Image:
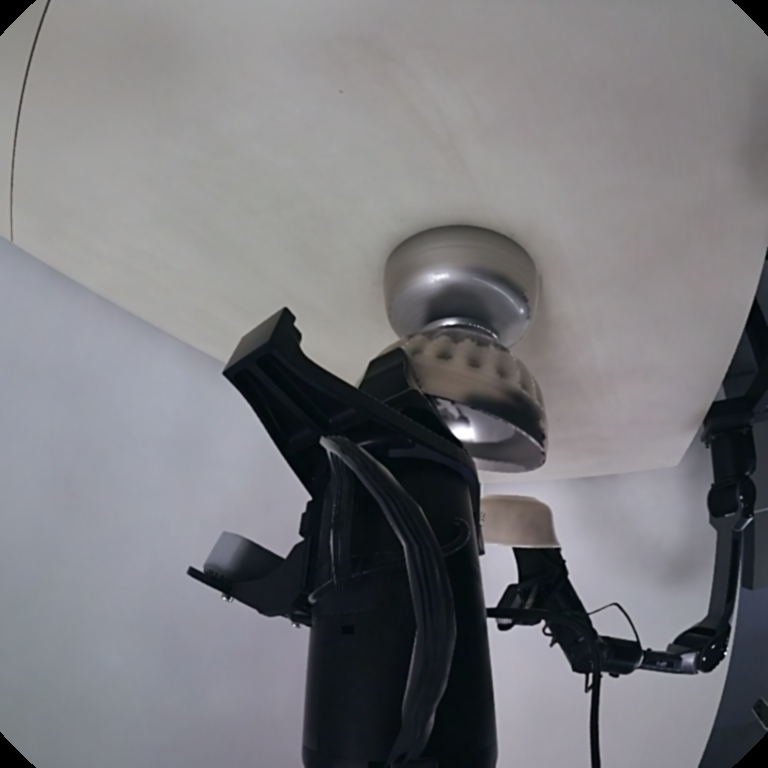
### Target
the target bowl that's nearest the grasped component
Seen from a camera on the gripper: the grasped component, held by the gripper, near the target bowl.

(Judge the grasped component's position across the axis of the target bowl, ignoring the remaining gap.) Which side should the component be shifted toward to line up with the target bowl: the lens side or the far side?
the far side
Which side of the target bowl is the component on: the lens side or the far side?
the lens side
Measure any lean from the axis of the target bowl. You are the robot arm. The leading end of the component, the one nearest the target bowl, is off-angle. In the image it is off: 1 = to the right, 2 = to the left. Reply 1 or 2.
1
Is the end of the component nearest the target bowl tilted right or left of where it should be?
right
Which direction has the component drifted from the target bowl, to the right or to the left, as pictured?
It has drifted to the right.
